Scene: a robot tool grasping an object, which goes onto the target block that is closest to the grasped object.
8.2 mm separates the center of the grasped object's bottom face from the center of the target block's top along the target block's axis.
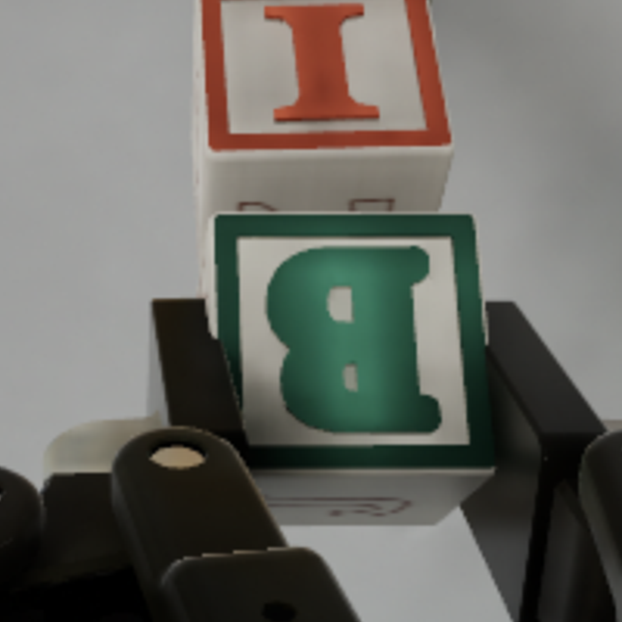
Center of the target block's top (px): (319, 230)
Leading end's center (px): (324, 257)
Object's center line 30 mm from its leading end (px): (337, 501)
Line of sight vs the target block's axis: 53 degrees
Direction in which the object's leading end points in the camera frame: [0.00, -0.95, 0.32]
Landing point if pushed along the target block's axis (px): (318, 205)
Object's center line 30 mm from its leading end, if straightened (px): (348, 476)

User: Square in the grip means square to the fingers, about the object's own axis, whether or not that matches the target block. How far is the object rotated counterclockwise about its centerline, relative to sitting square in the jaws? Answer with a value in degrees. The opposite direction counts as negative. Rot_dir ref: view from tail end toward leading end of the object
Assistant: 1

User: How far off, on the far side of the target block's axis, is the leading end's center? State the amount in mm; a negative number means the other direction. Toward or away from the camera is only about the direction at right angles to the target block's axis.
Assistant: -5.1

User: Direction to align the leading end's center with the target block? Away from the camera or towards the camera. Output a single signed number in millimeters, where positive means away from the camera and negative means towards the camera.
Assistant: 5.1

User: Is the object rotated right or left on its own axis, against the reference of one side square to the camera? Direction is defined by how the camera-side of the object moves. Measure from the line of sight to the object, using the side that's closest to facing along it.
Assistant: Right

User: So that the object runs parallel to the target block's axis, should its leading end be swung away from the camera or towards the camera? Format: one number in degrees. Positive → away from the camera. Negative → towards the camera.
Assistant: 15

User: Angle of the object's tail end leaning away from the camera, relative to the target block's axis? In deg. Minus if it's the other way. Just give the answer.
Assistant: 15
